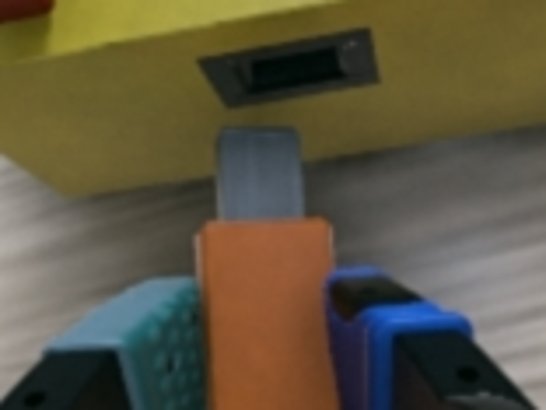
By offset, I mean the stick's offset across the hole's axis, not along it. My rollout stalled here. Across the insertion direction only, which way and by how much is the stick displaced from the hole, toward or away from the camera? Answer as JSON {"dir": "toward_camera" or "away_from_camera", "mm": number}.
{"dir": "away_from_camera", "mm": 7.8}
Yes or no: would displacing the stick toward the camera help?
Yes
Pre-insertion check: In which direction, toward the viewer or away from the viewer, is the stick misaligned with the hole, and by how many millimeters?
Away from the viewer, 7.8 mm
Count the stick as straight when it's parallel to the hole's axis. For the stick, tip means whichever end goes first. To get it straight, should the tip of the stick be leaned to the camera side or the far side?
Lean it 13° to the far side.
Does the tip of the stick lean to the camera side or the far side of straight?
It leans to the camera side, by 13°.
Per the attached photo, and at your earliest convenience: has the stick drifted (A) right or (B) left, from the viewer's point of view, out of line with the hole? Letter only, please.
B
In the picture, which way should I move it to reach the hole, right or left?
right
